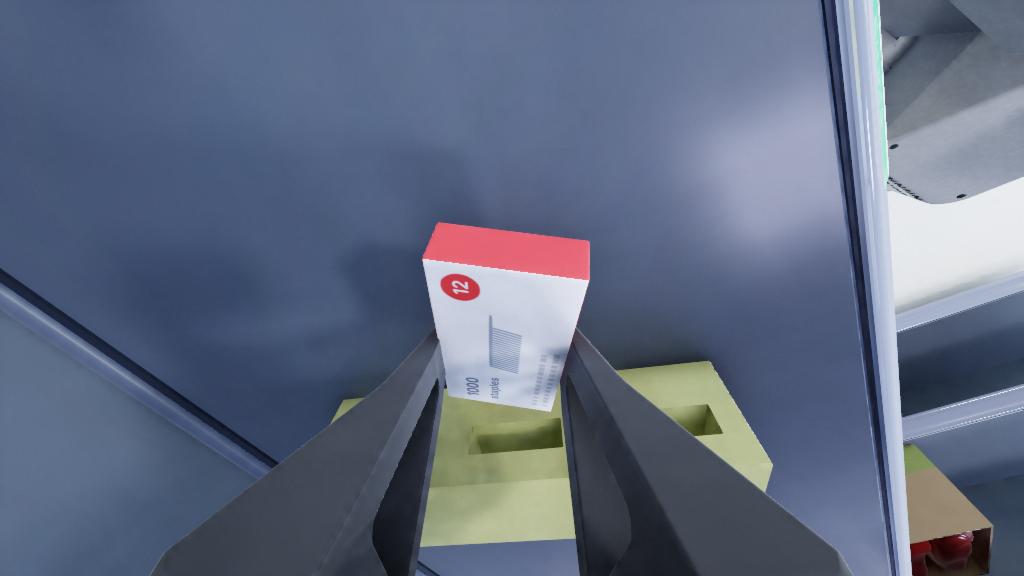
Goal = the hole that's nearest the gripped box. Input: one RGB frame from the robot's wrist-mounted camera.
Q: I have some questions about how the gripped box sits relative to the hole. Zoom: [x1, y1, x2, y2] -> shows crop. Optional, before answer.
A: [230, 90, 670, 530]
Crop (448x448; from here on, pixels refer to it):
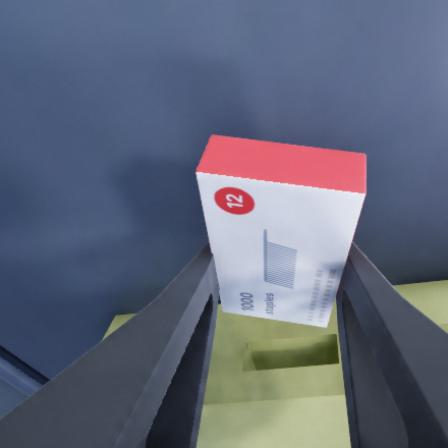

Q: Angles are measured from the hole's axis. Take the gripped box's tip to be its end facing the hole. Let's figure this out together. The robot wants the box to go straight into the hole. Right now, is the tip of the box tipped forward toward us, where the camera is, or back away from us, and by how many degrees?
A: Back away from us, 20 degrees.

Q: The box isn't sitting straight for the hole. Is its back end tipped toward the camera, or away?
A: Toward

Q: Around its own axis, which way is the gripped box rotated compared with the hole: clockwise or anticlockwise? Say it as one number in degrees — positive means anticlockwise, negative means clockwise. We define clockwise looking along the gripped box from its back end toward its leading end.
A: -7

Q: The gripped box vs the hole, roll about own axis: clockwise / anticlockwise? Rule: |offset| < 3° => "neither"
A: Clockwise

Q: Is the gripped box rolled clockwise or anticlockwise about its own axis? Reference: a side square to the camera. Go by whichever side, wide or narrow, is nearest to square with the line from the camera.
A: Clockwise

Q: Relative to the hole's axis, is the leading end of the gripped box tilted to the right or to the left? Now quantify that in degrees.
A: Left, 8°

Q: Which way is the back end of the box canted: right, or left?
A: It's canted right.

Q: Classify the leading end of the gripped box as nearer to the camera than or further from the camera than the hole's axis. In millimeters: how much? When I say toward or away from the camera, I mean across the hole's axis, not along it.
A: Nearer, 0.2 mm
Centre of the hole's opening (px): [290, 352]
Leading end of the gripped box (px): [277, 302]
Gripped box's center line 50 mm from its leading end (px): [281, 212]
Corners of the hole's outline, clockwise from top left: [246, 342], [336, 333], [339, 363], [242, 371]
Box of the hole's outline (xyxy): [242, 333, 339, 371]
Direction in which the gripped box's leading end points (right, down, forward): [-0.04, 0.66, 0.75]
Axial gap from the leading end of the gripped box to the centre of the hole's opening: 27.2 mm
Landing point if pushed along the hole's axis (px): [290, 352]
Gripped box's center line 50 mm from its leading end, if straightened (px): [244, 178]
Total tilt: 22°
